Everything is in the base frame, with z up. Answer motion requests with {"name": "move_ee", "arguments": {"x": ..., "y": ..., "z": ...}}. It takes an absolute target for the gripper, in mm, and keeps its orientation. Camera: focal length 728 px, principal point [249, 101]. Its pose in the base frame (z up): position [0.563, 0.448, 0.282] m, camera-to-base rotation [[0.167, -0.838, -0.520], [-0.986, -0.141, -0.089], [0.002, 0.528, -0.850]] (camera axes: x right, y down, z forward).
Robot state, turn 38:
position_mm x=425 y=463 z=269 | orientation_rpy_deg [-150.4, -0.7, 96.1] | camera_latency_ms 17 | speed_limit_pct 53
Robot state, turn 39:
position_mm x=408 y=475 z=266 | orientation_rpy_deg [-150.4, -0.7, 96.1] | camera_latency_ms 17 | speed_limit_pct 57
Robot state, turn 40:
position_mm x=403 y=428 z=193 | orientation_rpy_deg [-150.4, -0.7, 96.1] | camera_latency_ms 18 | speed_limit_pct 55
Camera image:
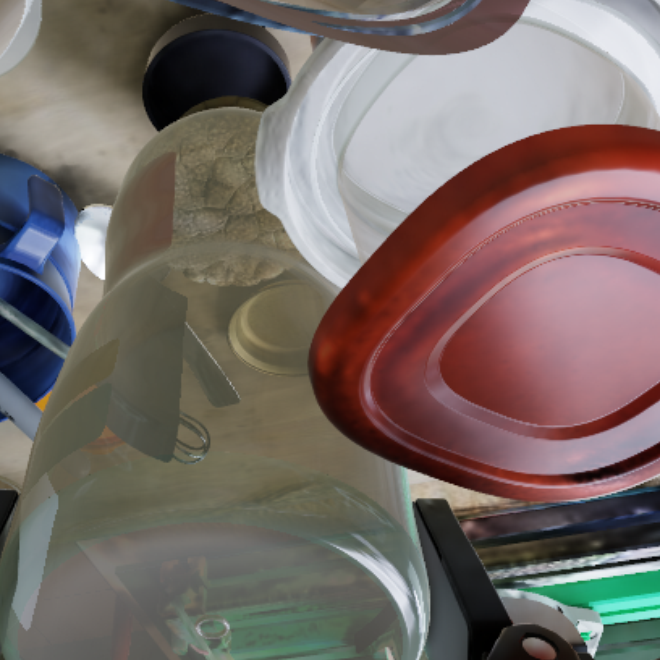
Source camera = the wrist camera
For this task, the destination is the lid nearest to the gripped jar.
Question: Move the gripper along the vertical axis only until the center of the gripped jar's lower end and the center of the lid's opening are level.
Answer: {"name": "move_ee", "arguments": {"x": 403, "y": 428, "z": 175}}
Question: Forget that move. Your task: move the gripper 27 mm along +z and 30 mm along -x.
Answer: {"name": "move_ee", "arguments": {"x": 373, "y": 428, "z": 220}}
